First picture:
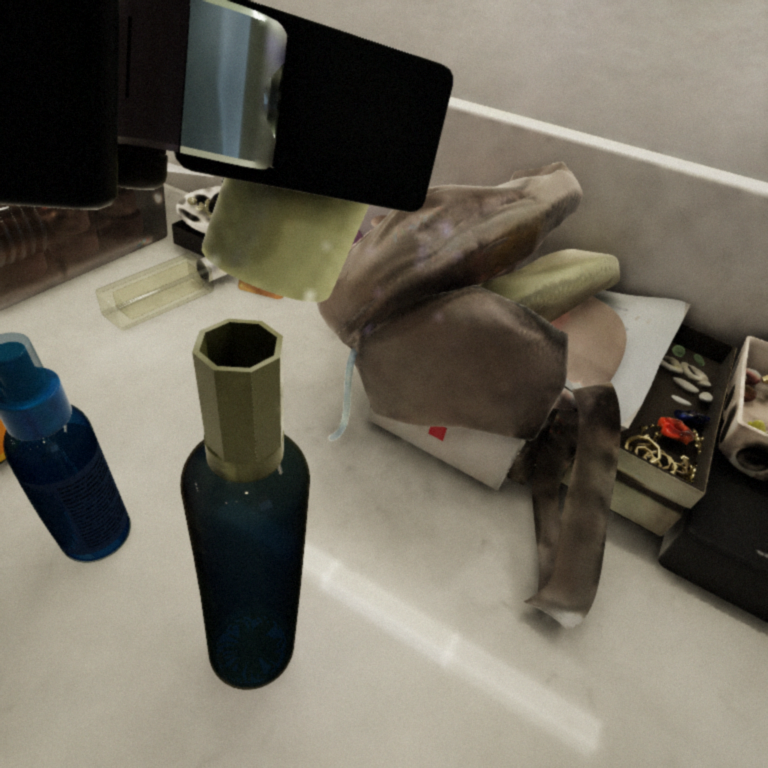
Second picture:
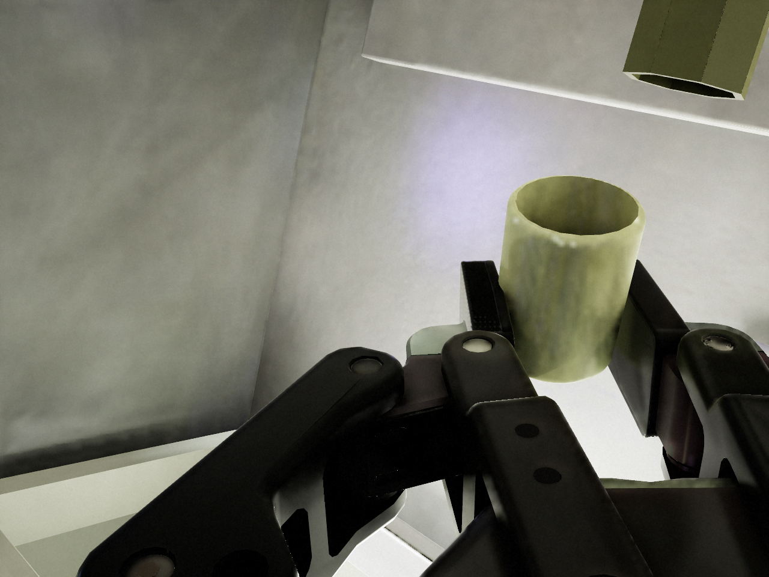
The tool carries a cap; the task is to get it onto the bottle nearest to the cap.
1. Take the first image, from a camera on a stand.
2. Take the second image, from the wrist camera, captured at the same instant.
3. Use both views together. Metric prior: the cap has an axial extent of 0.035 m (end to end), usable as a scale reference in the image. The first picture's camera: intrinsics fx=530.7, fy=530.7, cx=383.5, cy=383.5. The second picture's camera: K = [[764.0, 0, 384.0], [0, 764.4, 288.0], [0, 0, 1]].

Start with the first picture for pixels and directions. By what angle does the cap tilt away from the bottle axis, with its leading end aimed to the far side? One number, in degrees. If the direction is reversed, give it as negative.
-17

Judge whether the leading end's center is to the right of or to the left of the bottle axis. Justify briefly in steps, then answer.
Leading end at (266, 276), bottle at (238, 344)
Gap along the axis ≈ 23.7 mm
Pushed straight on, it lands at (268, 370)
Its miss has a component of 28.5 px right
Scale that way ≈ 4.56 px/mm
Offset = 28.5 / 4.56 = 6.3 mm
Final answer: right

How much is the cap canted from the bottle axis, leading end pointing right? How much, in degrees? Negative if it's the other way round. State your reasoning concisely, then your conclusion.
Leading end at (266, 276)
10 mm back along its center line: (283, 226)
If it were straight, that would be at (264, 227)
The difference has a component of 20.1 px right
At about 5.61 px/mm, that's 20.1 / 5.61 = 3.6 mm
Its tail end leans asin(3.6 / 10) = 21° that way, so its leading end points left
Final answer: -21

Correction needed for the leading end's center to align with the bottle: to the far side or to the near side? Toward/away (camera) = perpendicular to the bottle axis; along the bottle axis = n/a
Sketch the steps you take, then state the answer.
The first picture: leading end at (266, 276), bottle at (238, 344)
The second picture: leading end at (576, 203), bottle at (682, 85)
Let g be the gap along the axis, d the offset away from the first picture's camera, and s the offset to the right in the first picture
s ≈ 6.3 mm
In the first picture it looks 12.6 mm out along the axis: 0.79 g + 0.61 d - 0.02 s = 12.6
In the second picture it looks -11.6 mm across the axis (right is positive): 0.9 d - 0.44 s = -11.6
Solving: g = 23.7 mm, d = -9.8 mm
Final answer: far side
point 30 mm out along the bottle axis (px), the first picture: (229, 221)
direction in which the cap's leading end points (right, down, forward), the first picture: [-0.40, 0.86, 0.31]
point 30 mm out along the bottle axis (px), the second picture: (629, 254)
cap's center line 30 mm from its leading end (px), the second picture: (557, 331)
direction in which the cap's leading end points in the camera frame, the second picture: [-0.02, -0.81, -0.59]
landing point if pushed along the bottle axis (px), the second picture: (614, 72)

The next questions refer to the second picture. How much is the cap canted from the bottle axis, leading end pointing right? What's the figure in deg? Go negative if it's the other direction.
-6
